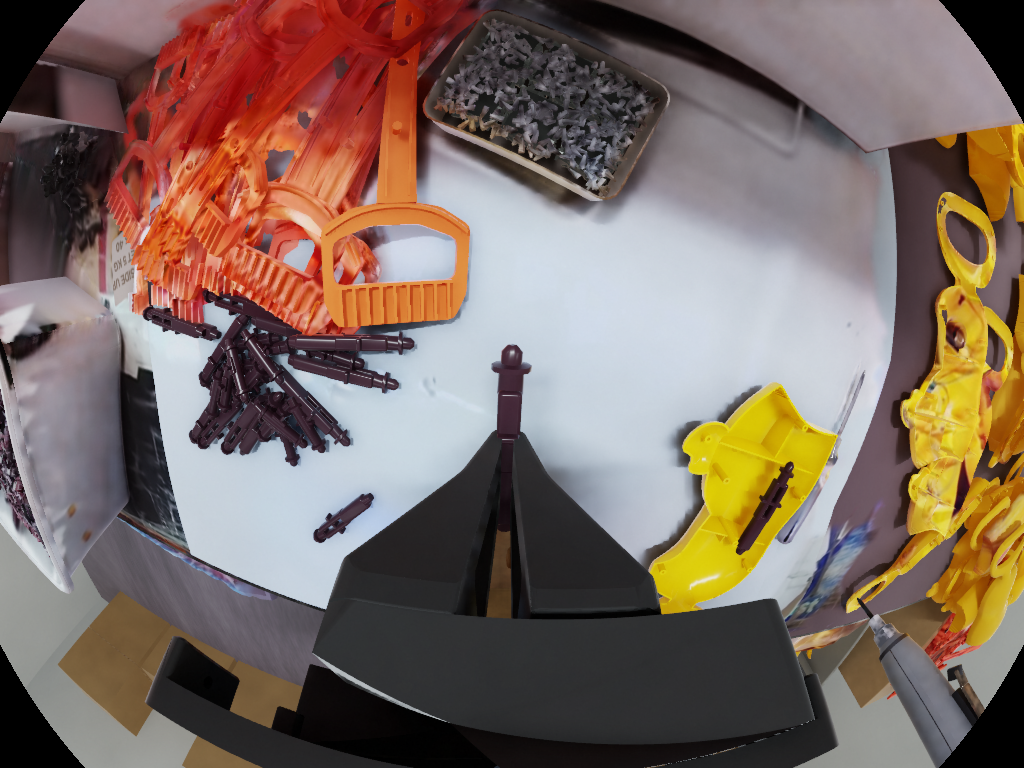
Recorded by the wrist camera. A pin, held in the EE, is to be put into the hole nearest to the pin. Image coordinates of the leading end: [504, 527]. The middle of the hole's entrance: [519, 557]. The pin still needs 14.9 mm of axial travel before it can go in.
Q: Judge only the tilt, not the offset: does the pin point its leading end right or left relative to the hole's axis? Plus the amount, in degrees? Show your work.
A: Leading end at [504, 527]
50 mm back along its center line: [510, 396]
If it were straight, that would be at [493, 396]
The difference has a component of 16.2 px right
At about 3.34 px/mm, that's 16.2 / 3.34 = 4.9 mm
Its tail end leans asin(4.9 / 50) = 6° that way, so its leading end points left
So: 6 degrees left

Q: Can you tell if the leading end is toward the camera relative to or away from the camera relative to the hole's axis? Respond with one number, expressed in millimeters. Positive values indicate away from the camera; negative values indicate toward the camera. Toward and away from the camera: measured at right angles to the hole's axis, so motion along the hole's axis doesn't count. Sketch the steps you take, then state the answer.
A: Leading end at [504, 527], hole at [519, 557]
Gap along the axis ≈ 14.9 mm
Pushed straight in, it lands at [507, 557]
Its miss has a component of 0.5 px away from the camera
Scale that way ≈ 1.77 px/mm
Offset = 0.5 / 1.77 = 0.3 mm
So: 0.3

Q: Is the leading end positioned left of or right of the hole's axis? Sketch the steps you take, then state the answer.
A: Leading end at [504, 527], hole at [519, 557]
Gap along the axis ≈ 14.9 mm
Pushed straight in, it lands at [507, 557]
Its miss has a component of 12.5 px left
Scale that way ≈ 2.66 px/mm
Offset = 12.5 / 2.66 = 4.7 mm
So: left

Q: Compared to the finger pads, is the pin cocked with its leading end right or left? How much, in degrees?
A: 0 degrees

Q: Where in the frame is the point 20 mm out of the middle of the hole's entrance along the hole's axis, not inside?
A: [517, 516]

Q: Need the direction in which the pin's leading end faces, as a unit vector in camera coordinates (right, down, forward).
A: [-0.04, 0.94, 0.33]

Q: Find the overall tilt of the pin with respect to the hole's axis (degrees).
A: 6

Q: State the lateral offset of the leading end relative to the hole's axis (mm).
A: 4.7
